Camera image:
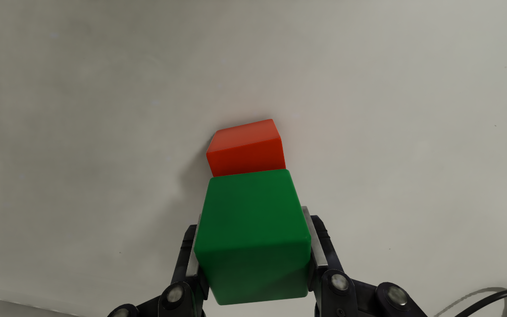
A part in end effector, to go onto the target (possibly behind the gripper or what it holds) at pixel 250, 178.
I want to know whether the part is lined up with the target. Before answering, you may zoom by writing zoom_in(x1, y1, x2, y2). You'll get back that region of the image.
zoom_in(140, 67, 390, 317)
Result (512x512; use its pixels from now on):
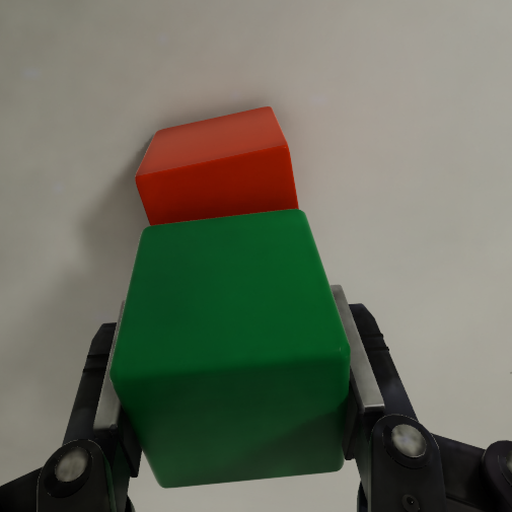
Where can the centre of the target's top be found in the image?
[226, 228]
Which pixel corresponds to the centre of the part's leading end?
[231, 275]
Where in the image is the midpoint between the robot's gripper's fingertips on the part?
[233, 305]
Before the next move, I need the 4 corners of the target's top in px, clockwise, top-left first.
[132, 177], [289, 144], [310, 273], [174, 298]
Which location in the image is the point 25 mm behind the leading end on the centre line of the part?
[235, 339]
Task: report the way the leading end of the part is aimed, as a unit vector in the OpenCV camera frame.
[-0.04, -0.53, 0.85]
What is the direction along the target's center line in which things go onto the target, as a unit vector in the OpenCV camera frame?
[-0.02, -0.43, 0.90]
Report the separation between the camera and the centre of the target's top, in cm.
13.6 cm
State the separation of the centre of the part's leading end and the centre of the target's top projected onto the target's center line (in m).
0.0064
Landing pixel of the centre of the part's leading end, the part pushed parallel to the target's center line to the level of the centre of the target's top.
[231, 264]
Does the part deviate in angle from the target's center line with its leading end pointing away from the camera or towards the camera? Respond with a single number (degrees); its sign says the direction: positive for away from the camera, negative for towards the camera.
-7
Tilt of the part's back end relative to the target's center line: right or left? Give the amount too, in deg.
1° right
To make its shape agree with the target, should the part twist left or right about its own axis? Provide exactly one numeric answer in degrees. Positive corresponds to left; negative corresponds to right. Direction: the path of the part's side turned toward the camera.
5
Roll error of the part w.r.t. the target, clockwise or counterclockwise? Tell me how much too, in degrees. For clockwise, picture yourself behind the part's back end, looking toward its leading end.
5° clockwise
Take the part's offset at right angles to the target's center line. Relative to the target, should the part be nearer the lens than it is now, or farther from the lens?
Nearer
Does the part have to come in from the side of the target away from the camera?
Yes
